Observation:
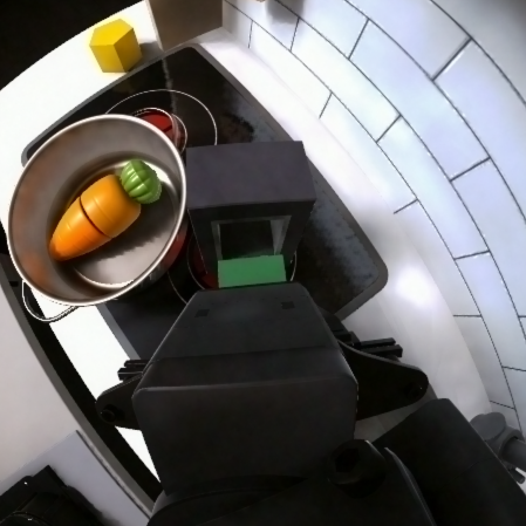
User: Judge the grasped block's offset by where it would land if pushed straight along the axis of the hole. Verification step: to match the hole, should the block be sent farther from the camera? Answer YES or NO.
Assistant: NO

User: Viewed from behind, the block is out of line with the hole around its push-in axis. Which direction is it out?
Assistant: Counterclockwise

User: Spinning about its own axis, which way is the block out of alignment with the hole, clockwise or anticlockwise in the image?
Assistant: It's out anticlockwise.

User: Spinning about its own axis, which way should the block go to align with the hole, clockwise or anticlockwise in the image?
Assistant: It should go clockwise.

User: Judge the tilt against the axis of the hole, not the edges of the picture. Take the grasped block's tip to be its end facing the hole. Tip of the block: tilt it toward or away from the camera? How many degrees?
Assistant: Toward, 9°
